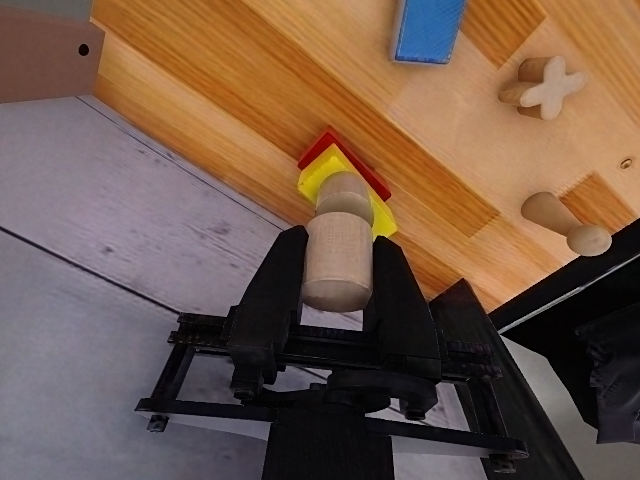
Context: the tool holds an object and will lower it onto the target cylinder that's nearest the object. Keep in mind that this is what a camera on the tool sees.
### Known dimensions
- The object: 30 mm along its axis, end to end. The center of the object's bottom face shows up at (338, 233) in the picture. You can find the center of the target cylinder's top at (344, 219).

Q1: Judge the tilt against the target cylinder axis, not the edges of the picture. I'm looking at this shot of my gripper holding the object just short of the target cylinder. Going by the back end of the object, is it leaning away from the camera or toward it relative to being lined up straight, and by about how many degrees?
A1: Away from the camera, 21°
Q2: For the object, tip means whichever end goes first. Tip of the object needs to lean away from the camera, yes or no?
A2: Yes
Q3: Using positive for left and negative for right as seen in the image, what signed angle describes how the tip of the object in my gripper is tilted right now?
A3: -3°
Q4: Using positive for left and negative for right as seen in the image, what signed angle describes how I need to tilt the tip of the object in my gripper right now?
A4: 3°
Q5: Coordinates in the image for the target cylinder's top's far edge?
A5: (344, 244)
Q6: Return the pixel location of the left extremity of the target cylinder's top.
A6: (314, 220)
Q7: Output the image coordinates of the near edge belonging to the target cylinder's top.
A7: (343, 191)
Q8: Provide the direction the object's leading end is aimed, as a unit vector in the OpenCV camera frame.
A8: [0.08, -0.80, 0.59]
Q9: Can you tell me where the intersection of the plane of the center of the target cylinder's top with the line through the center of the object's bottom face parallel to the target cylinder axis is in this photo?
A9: (338, 219)
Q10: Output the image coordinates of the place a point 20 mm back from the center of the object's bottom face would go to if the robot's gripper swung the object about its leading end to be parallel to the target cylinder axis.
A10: (339, 261)
